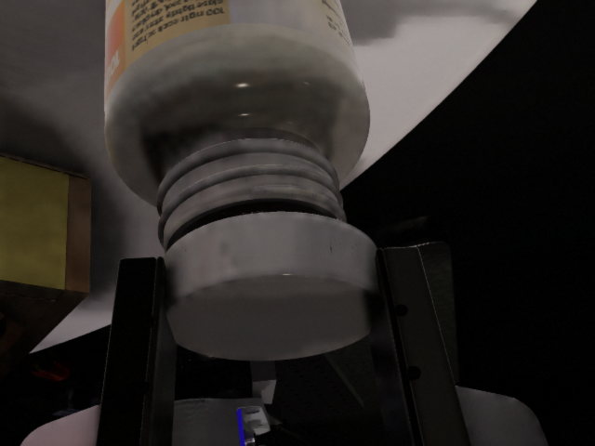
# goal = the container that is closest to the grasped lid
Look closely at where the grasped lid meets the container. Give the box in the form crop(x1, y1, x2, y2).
crop(100, 86, 460, 446)
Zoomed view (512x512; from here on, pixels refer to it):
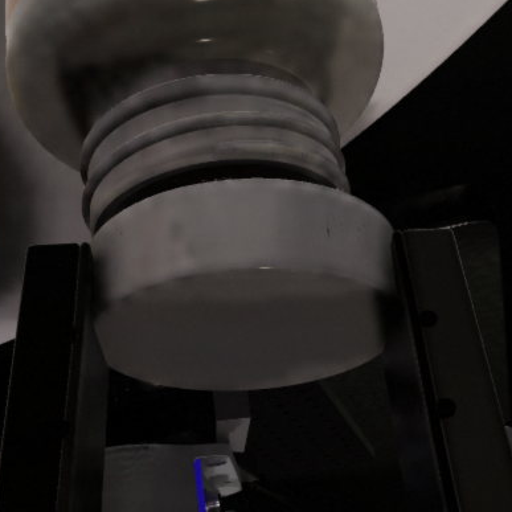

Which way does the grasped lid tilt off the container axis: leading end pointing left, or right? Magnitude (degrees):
5° right

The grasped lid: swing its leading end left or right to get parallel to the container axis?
left

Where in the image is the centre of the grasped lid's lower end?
(243, 258)

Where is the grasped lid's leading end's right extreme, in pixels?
(395, 247)

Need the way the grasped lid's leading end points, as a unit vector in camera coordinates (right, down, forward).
[-0.07, -0.86, 0.51]

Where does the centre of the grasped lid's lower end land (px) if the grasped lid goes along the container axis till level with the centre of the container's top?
(237, 217)
